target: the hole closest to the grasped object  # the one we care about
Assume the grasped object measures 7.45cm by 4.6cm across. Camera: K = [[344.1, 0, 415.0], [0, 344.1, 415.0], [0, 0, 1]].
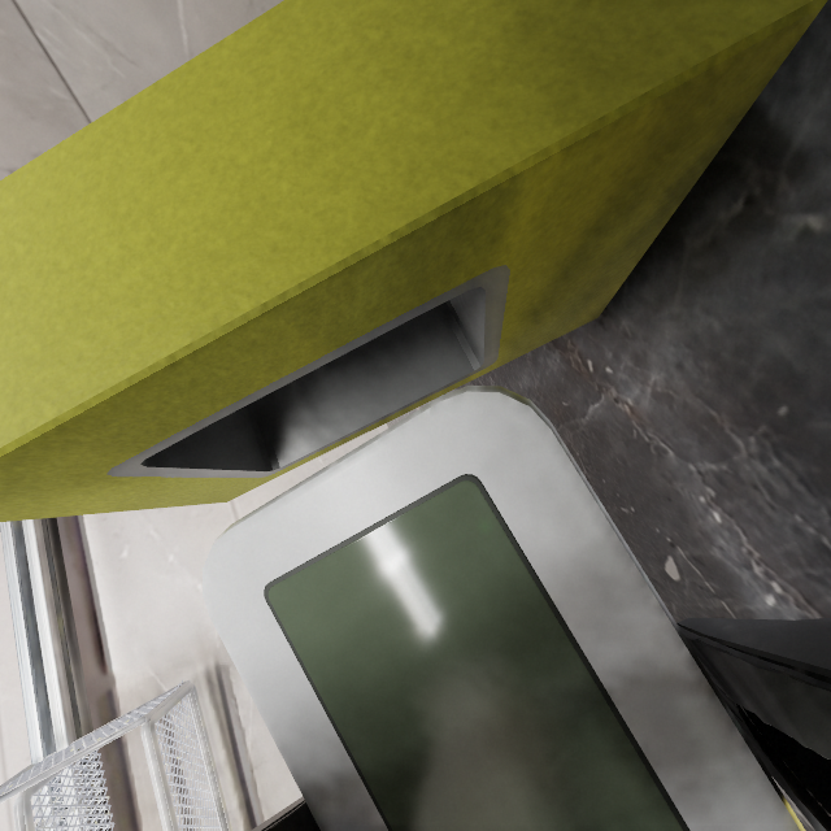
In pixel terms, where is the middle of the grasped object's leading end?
[365, 450]
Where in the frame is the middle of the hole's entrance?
[346, 404]
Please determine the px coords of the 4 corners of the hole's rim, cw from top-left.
[130, 466], [485, 280], [483, 366], [272, 471]
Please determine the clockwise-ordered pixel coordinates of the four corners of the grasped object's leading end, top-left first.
[200, 541], [470, 376], [474, 389], [311, 487]
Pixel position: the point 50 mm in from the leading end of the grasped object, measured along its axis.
[472, 637]
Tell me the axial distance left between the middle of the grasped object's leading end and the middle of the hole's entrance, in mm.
12.4 mm
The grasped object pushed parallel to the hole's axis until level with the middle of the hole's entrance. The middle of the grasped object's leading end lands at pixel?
[346, 405]
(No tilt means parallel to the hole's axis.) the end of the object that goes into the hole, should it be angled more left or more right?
right
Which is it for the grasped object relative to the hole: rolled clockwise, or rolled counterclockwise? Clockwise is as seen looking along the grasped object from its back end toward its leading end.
counterclockwise
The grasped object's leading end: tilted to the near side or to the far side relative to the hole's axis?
near side
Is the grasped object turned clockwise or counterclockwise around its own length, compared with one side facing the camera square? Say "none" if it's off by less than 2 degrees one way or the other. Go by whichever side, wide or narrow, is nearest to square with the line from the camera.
counterclockwise
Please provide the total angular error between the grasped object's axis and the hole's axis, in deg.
11 degrees
